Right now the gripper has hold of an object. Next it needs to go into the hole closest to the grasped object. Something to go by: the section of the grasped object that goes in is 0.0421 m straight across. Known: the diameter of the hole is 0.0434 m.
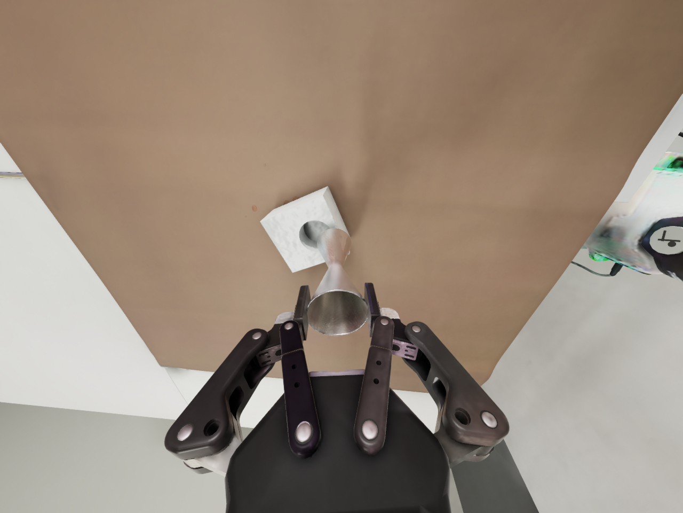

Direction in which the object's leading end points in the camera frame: [-0.05, -0.51, 0.86]
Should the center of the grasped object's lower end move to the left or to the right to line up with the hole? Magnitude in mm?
24.4 mm left
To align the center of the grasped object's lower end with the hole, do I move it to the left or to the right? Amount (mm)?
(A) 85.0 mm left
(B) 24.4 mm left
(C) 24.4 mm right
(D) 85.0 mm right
B
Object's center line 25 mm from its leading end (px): [334, 254]
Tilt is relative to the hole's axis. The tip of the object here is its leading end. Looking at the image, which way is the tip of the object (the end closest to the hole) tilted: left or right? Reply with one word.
left
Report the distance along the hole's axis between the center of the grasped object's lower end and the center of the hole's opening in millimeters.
Hard to tell at this size: probably 3 to 31 mm. A closer look would help.
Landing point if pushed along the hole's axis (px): [335, 240]
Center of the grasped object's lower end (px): [334, 244]
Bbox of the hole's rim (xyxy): [299, 220, 333, 251]
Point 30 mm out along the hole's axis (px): [311, 247]
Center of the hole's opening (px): [316, 236]
